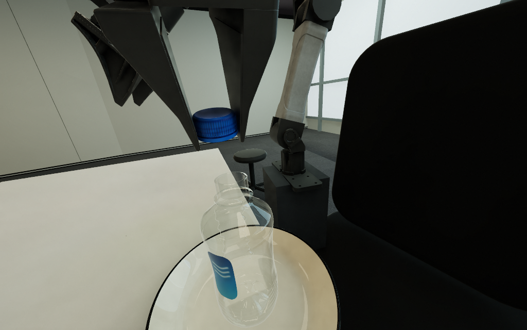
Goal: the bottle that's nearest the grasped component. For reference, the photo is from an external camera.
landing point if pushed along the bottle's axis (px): (224, 174)

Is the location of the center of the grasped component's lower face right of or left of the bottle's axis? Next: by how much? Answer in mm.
left, 4.8 mm
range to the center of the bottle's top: 14.6 cm

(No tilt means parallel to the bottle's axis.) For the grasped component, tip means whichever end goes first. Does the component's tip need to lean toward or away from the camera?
It needs to lean toward the camera.

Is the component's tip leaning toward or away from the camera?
It's leaning away from the camera.

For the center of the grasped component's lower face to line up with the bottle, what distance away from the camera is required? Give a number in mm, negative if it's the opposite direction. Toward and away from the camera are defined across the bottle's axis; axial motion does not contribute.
-9.0

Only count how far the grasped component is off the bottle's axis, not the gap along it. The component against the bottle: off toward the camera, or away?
away
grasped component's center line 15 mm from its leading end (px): (214, 114)
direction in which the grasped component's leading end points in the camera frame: [0.03, 0.84, 0.54]
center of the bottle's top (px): (230, 177)
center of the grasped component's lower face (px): (217, 133)
